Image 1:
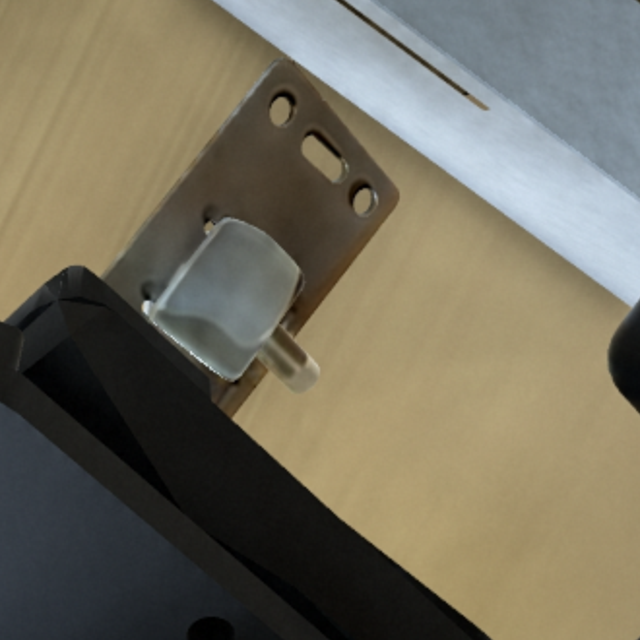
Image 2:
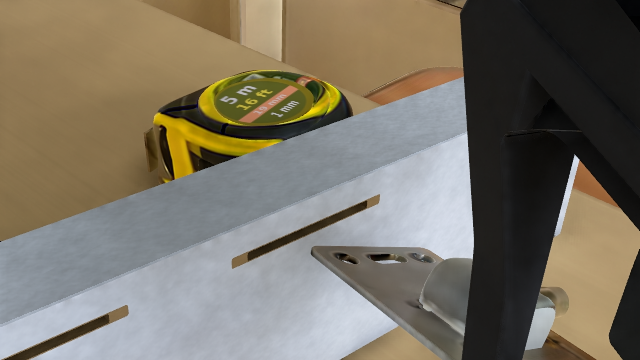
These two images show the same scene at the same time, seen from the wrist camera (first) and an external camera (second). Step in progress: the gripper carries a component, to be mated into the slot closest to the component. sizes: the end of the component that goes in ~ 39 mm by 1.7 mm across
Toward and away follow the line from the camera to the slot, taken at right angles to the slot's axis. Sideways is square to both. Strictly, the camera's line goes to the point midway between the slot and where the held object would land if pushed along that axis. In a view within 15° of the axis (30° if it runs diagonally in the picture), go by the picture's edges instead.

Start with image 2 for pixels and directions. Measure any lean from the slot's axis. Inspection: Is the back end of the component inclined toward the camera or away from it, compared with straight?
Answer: The back end is inclined 8° toward the camera.

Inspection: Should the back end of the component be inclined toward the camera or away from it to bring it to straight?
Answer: The back end should be inclined 8° away from the camera.

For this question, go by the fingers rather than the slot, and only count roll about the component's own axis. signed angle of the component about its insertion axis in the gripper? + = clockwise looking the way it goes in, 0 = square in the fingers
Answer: +12°

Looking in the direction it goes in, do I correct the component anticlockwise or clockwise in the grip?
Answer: anticlockwise

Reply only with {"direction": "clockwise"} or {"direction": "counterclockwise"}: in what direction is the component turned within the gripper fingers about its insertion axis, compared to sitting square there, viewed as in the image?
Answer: {"direction": "clockwise"}

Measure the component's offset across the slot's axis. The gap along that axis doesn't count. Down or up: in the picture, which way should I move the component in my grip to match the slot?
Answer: down

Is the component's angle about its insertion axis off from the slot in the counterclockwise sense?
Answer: No.

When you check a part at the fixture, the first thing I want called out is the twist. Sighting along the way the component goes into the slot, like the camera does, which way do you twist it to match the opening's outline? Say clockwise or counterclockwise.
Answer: counterclockwise

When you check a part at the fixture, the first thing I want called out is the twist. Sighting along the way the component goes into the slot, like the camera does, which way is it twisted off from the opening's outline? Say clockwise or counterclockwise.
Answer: clockwise
